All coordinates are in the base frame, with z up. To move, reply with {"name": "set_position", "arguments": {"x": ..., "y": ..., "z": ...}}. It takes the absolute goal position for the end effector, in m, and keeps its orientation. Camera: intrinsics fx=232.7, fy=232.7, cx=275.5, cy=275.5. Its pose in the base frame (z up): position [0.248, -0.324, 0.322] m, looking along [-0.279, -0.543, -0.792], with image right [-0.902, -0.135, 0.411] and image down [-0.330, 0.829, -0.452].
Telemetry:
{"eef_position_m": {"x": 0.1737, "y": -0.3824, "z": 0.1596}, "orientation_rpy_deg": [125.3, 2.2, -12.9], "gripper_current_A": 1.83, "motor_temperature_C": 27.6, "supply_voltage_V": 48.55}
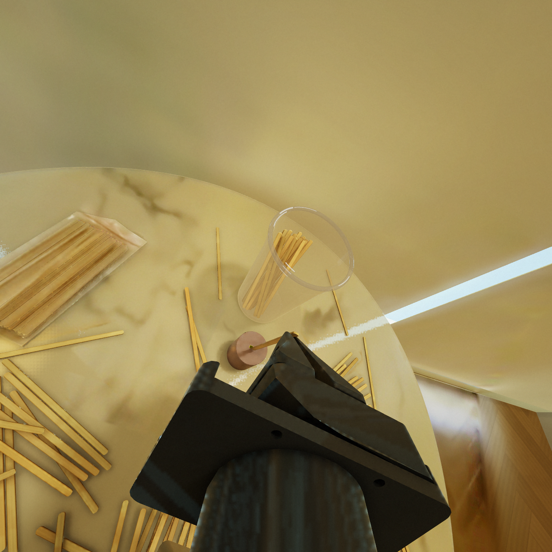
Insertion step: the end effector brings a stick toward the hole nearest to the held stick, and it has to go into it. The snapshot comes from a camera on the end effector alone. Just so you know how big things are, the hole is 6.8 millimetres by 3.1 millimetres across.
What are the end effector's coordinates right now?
{"x": 0.1737, "y": -0.3824, "z": 0.1596}
